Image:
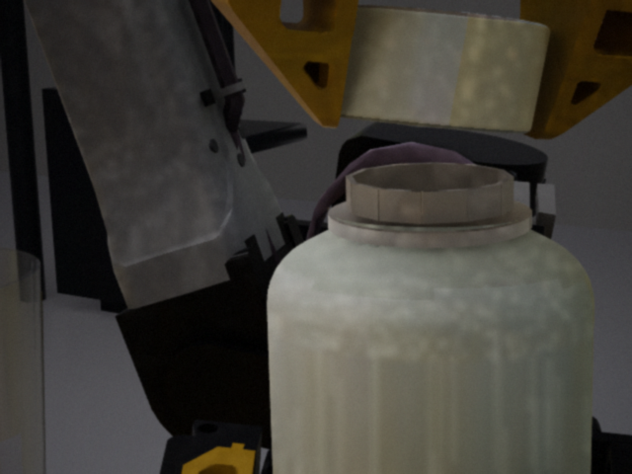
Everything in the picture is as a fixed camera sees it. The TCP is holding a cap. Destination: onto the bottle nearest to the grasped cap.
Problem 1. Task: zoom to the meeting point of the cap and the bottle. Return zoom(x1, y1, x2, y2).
zoom(260, 0, 570, 310)
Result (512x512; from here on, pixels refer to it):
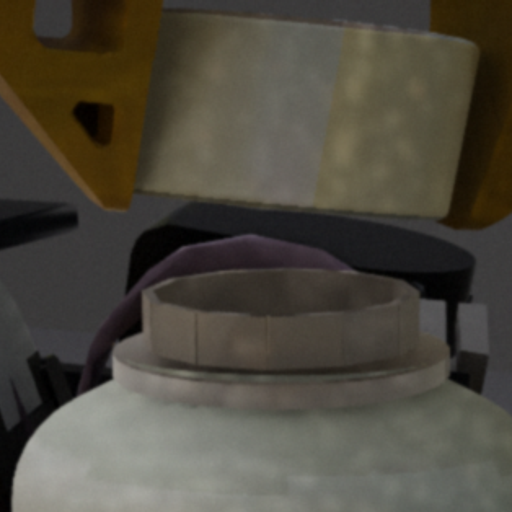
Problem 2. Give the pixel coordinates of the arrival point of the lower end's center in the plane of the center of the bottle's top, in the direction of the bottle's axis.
(277, 290)
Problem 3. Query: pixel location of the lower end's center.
(276, 207)
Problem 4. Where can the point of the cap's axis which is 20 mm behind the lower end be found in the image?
(295, 52)
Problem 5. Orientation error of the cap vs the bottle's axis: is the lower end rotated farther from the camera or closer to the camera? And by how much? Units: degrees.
closer, 6.6°
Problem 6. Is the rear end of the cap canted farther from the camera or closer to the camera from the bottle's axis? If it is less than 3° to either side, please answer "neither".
farther
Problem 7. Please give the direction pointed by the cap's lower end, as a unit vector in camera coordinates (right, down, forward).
[-0.11, 0.99, 0.12]
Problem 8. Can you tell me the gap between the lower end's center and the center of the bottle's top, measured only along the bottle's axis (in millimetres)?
11.0 mm
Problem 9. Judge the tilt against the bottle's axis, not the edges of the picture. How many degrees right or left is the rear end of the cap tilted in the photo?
7.0° right.
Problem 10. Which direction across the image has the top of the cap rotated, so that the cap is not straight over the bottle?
Right
